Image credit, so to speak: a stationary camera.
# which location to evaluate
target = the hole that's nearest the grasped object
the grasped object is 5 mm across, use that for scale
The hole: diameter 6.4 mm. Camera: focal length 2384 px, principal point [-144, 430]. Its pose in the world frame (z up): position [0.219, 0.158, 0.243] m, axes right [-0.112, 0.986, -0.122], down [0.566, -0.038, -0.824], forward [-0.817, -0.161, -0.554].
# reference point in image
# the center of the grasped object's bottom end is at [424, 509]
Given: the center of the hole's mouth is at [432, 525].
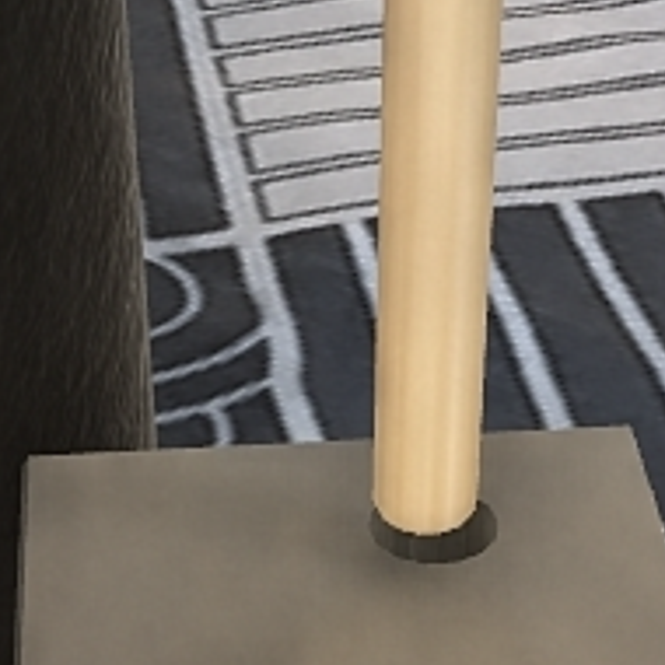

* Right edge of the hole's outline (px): [499, 526]
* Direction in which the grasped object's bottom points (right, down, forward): [0.11, 0.81, 0.58]
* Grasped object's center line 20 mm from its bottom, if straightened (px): [429, 144]
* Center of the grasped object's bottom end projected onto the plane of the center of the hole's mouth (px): [423, 549]
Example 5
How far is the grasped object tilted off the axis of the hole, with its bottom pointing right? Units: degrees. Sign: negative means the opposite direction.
-1
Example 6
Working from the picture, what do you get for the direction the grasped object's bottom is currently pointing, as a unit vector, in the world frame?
[-0.03, -0.02, -1.00]
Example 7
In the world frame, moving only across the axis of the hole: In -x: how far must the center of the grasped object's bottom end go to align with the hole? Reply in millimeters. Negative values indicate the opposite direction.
+2
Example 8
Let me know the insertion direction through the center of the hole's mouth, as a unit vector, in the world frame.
[0.00, 0.00, -1.00]
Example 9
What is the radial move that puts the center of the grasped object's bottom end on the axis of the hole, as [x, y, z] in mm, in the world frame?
[-2.0, 0.6, 0.0]
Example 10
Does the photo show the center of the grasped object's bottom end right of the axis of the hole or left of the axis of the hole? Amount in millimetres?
0 mm
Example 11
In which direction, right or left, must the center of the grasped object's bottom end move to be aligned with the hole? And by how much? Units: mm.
0 mm
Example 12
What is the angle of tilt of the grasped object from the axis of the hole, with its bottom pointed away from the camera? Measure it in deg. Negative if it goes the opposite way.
+2
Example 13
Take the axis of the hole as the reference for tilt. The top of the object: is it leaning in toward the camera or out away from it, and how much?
In toward the camera, 2 degrees
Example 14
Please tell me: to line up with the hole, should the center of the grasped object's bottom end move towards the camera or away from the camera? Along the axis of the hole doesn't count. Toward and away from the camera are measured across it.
Away
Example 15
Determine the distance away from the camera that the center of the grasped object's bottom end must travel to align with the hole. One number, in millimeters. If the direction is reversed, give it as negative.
+2
